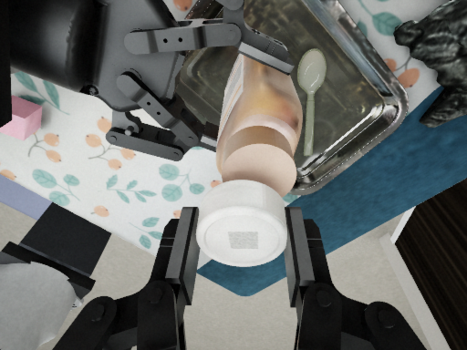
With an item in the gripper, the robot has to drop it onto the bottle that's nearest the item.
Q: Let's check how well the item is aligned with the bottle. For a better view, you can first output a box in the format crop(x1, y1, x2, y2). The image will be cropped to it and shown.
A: crop(150, 110, 310, 270)
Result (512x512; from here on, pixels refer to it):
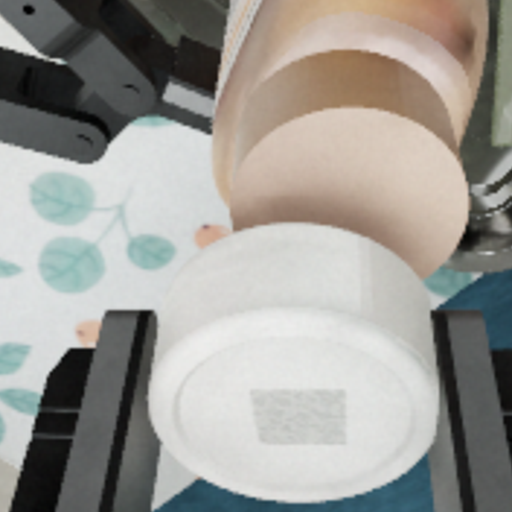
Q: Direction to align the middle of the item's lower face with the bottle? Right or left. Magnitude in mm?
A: 8.4 mm right
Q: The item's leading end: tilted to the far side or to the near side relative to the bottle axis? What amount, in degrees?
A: 3 degrees to the near side
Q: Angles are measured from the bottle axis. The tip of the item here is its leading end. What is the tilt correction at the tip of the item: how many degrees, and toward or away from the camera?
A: 3° away from the camera
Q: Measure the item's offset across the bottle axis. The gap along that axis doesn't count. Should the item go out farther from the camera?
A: No
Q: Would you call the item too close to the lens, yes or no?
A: No
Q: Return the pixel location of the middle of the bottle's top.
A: [348, 212]
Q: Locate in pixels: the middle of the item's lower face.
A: [296, 325]
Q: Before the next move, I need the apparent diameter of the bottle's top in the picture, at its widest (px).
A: 239
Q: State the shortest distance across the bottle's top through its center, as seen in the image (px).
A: 193
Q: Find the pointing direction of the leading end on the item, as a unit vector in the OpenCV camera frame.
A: [0.04, -0.63, 0.78]
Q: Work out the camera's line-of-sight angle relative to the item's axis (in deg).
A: 46
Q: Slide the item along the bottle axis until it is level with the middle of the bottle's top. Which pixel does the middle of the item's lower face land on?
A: [297, 277]
